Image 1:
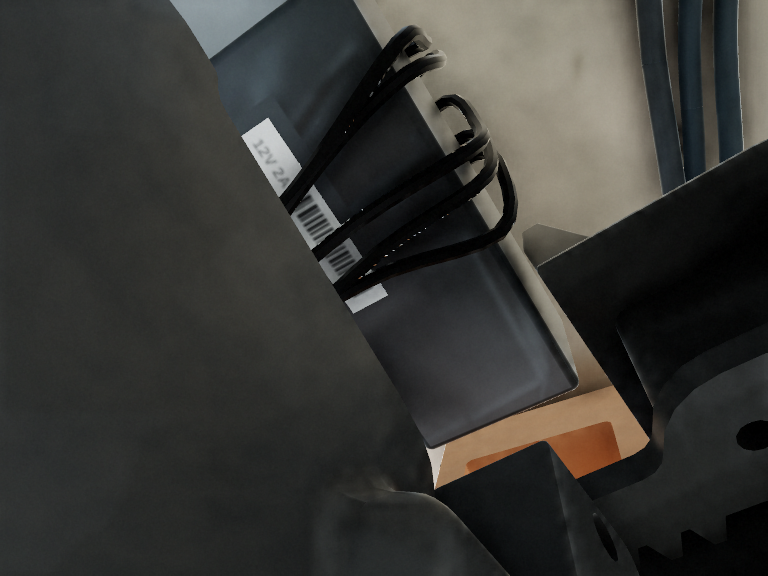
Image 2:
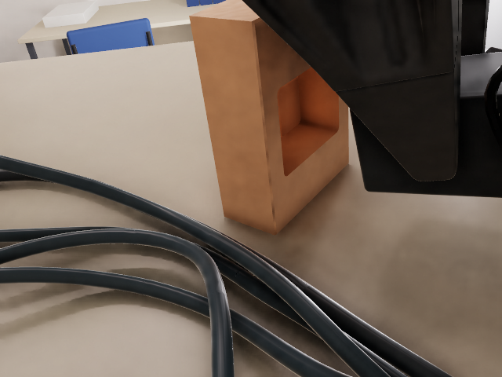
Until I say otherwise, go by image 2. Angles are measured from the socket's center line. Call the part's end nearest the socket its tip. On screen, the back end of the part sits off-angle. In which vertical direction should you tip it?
Down
